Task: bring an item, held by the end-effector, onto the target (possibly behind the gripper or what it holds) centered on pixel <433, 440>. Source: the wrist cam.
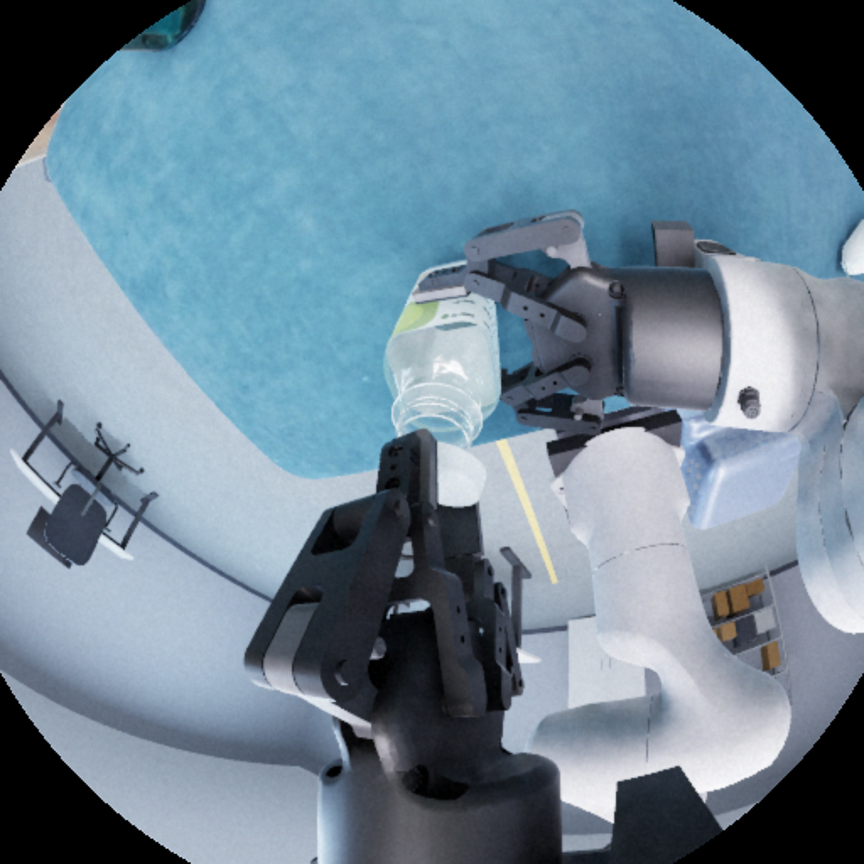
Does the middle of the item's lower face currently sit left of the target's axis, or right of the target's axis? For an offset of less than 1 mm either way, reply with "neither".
Right

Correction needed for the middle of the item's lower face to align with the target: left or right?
Left

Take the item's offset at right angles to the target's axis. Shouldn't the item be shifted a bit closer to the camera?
Yes

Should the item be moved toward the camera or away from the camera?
toward the camera

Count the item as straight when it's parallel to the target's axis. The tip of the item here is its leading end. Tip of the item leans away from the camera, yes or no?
No

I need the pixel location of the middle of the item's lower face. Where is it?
(445, 465)

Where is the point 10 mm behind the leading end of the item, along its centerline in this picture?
(438, 484)

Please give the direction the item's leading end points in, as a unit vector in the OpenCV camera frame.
[0.32, -0.78, 0.54]

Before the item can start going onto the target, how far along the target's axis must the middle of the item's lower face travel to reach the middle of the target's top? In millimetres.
6 mm

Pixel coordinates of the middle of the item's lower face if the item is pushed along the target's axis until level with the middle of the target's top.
(446, 456)
